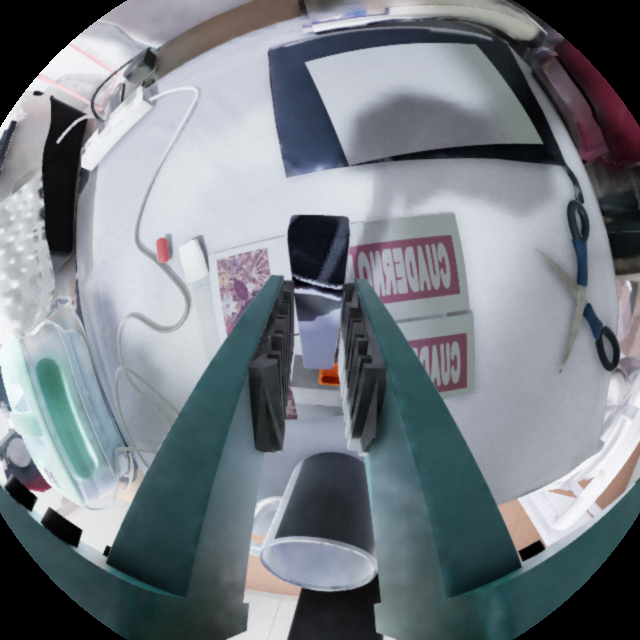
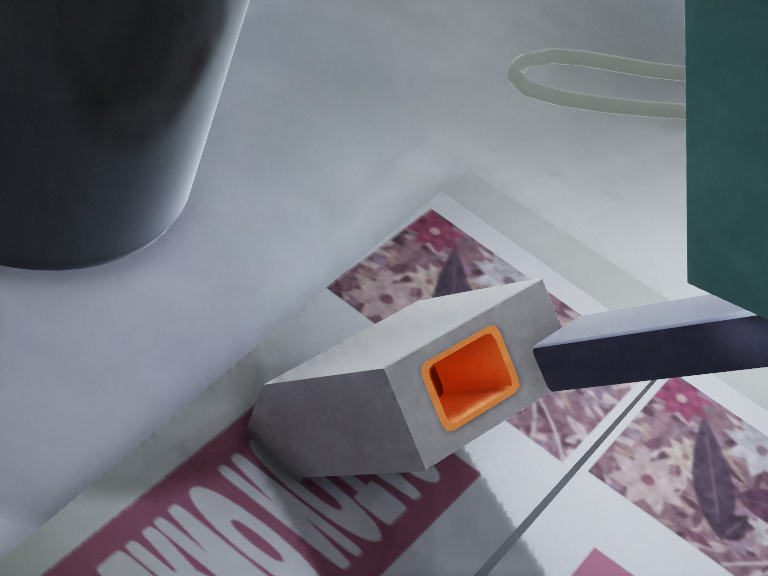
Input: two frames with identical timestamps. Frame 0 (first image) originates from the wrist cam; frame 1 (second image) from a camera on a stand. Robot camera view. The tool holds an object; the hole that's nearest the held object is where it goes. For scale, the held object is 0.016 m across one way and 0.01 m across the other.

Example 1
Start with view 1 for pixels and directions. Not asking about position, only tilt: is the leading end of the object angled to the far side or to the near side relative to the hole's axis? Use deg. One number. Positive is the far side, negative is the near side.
0
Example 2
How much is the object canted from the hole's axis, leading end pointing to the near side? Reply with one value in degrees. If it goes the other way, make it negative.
0
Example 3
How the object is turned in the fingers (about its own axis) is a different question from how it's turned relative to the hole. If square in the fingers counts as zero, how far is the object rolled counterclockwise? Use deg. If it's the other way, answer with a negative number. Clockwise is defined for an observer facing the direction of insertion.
-2
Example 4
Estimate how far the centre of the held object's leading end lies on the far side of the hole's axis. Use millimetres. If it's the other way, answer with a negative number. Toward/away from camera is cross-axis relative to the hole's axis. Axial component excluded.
+0.6
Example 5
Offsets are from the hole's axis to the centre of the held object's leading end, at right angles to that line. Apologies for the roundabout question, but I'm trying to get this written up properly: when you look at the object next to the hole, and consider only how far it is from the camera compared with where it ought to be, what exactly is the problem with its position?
It's too far from the camera
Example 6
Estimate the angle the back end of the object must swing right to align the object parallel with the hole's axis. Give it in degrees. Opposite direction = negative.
+1
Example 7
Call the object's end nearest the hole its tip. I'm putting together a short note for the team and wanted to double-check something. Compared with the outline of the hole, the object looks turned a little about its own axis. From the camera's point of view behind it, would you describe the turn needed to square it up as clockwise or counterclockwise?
Clockwise
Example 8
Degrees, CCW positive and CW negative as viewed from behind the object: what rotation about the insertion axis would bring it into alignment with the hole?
-2°
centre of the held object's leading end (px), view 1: (318, 361)
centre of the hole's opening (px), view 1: (336, 374)
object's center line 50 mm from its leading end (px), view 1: (318, 311)
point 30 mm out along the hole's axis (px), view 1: (341, 354)
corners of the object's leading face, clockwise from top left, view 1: (305, 352), (333, 353), (333, 370), (303, 368)
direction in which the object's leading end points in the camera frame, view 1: [0.00, 0.51, 0.86]
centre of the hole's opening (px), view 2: (471, 377)
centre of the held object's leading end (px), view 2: (565, 353)
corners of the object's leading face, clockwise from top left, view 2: (528, 347), (582, 312), (601, 358), (548, 395)
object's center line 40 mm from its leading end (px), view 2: (718, 331)
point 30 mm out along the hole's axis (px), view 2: (572, 365)
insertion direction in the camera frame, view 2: [-0.57, 0.12, 0.81]
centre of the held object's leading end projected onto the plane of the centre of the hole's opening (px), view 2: (512, 360)
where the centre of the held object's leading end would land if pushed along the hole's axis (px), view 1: (318, 371)
